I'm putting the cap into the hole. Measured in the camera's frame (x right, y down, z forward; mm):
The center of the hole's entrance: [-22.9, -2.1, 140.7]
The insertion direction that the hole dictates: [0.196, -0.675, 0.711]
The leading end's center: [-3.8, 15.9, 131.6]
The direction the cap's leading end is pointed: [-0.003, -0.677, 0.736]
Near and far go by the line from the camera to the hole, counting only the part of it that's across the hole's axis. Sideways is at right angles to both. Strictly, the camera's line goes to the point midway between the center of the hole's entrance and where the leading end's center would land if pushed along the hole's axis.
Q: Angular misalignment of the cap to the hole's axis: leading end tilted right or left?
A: Left
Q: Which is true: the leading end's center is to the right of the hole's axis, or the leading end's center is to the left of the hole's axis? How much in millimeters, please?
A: Right, 23 mm
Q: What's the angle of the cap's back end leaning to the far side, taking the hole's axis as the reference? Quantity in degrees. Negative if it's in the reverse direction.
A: -4
